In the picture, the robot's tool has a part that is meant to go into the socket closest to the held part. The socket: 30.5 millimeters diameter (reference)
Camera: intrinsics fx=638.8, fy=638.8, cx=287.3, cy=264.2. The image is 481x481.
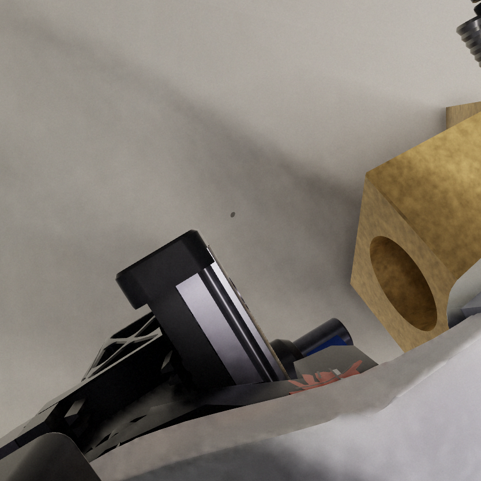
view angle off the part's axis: 73°
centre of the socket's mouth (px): (401, 284)
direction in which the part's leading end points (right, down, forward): [0.84, -0.48, 0.27]
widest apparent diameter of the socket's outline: 109 px
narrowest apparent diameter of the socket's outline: 42 px
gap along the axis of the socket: 21.8 mm
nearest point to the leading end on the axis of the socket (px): (338, 322)
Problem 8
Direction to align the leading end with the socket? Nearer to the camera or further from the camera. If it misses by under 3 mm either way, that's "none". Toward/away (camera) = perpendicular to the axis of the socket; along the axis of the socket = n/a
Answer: none
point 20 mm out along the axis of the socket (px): (343, 319)
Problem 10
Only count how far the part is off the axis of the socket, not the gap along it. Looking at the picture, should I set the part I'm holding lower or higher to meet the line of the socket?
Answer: higher
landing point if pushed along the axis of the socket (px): (406, 294)
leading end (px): (342, 332)
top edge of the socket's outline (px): (373, 238)
